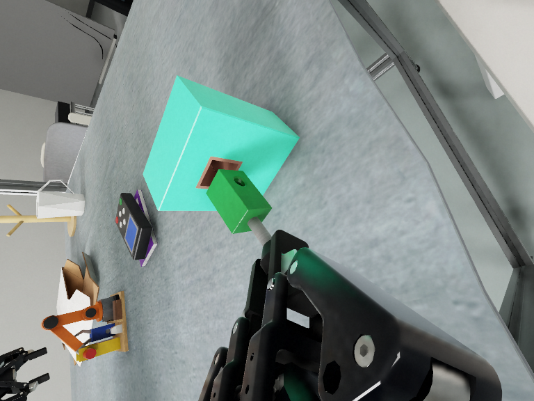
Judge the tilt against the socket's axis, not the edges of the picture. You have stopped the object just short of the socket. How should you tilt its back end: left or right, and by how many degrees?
Left, 2°
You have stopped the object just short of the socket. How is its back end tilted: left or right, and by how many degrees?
Right, 2°
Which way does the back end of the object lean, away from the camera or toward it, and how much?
Away from the camera, 5 degrees.
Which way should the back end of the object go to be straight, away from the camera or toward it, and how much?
Toward the camera, 5 degrees.
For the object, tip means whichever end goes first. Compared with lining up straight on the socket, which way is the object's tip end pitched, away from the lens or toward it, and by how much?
Toward the lens, 5°
